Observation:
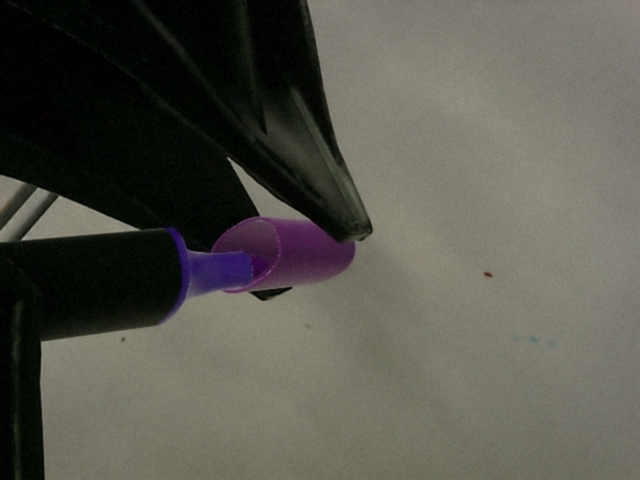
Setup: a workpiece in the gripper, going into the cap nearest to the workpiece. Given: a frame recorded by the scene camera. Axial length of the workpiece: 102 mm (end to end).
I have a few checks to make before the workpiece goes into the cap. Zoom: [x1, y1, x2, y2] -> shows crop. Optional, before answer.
[120, 110, 430, 420]
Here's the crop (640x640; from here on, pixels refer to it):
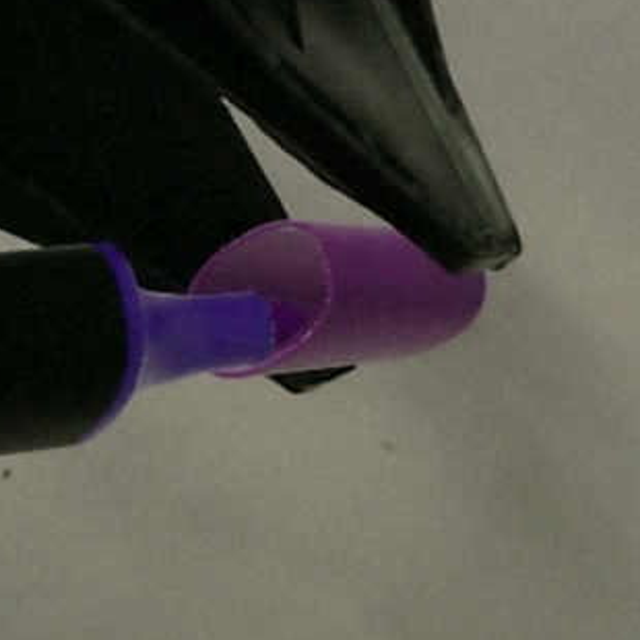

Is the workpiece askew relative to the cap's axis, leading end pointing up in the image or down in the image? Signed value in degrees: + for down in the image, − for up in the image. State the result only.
-3.4

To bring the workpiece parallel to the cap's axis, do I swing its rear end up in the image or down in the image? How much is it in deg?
up, 3.4 deg

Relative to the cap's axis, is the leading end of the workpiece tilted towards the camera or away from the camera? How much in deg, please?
towards, 11.6 deg

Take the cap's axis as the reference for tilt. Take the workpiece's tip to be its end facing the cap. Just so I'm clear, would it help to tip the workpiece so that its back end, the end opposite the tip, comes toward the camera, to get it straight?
Yes

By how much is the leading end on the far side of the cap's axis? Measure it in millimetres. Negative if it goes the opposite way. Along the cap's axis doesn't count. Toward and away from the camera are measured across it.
-12.0

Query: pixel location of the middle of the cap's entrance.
[253, 301]

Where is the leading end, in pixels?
[307, 322]

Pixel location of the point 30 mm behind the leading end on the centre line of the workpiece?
[46, 353]

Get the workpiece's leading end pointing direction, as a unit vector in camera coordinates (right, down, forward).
[0.78, -0.07, 0.62]

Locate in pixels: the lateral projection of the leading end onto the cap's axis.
[234, 302]

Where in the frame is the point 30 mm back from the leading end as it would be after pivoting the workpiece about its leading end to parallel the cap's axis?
[76, 333]

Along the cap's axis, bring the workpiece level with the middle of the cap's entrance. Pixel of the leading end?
[326, 321]
